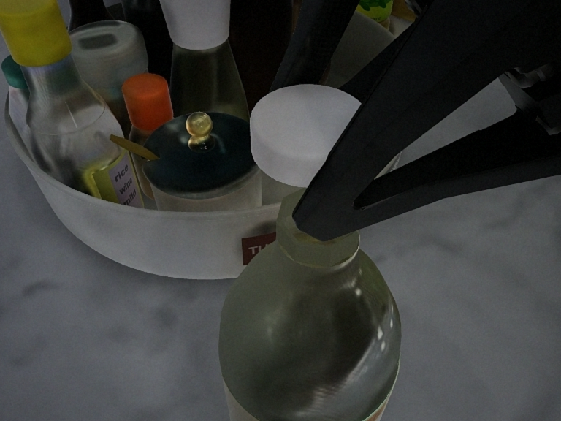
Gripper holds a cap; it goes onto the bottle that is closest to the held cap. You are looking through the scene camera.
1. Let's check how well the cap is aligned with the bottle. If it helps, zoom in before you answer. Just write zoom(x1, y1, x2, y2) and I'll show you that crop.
zoom(200, 80, 430, 310)
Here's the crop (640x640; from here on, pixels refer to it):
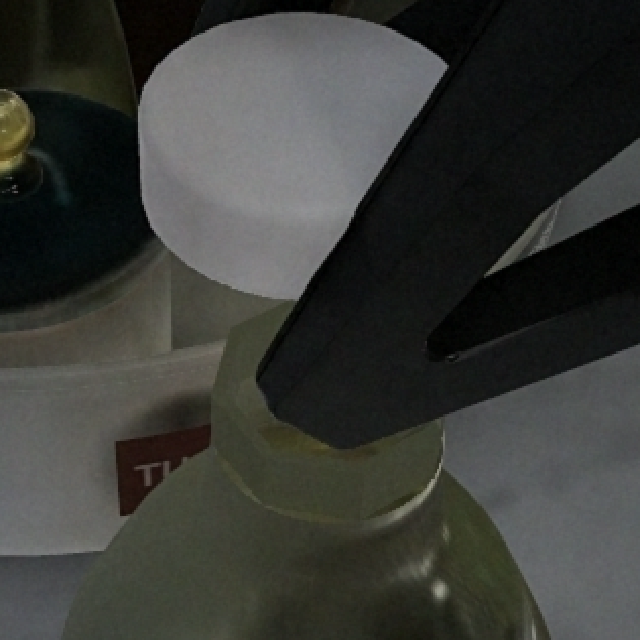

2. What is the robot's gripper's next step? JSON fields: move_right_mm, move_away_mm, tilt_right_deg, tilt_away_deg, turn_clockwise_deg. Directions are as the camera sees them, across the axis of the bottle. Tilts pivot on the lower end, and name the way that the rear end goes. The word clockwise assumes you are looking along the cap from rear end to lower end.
{"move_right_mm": 4.6, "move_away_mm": -6.6, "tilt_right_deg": 0, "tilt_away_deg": 0, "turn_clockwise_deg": 0}

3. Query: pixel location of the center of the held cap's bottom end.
(300, 195)

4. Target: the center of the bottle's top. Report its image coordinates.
(332, 378)

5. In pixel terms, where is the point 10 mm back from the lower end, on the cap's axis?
(306, 114)

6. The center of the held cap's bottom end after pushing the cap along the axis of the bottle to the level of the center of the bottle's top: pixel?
(293, 330)

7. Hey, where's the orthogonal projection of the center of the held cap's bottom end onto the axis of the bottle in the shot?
(344, 244)

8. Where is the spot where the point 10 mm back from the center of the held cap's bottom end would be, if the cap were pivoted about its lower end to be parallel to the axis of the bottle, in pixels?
(305, 114)
